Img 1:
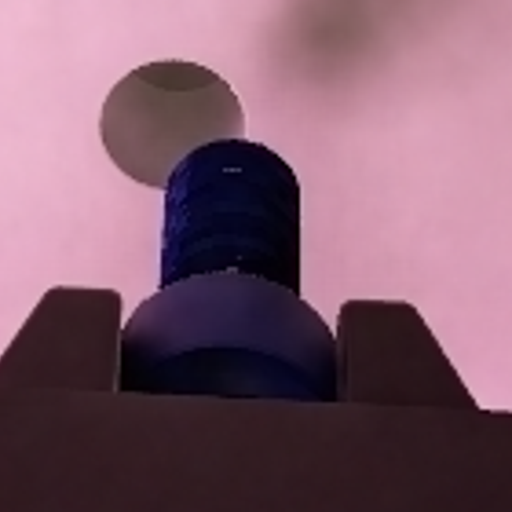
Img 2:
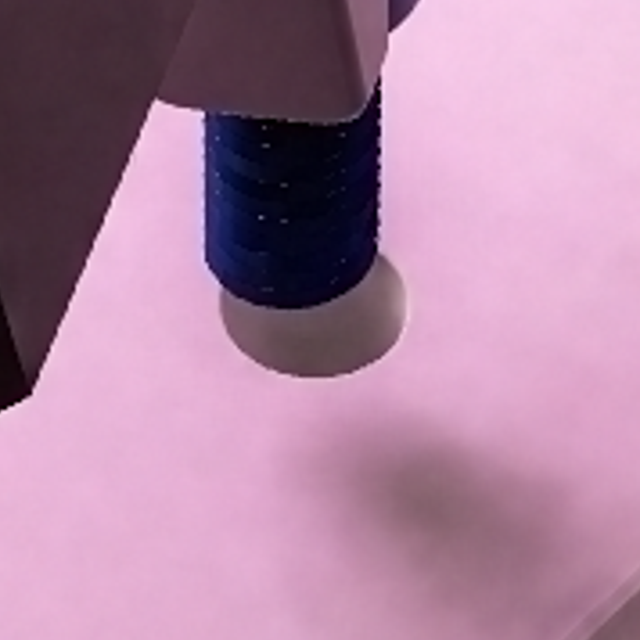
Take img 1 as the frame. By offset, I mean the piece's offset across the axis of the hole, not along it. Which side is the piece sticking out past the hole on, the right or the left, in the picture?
right

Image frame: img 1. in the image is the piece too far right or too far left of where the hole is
too far right
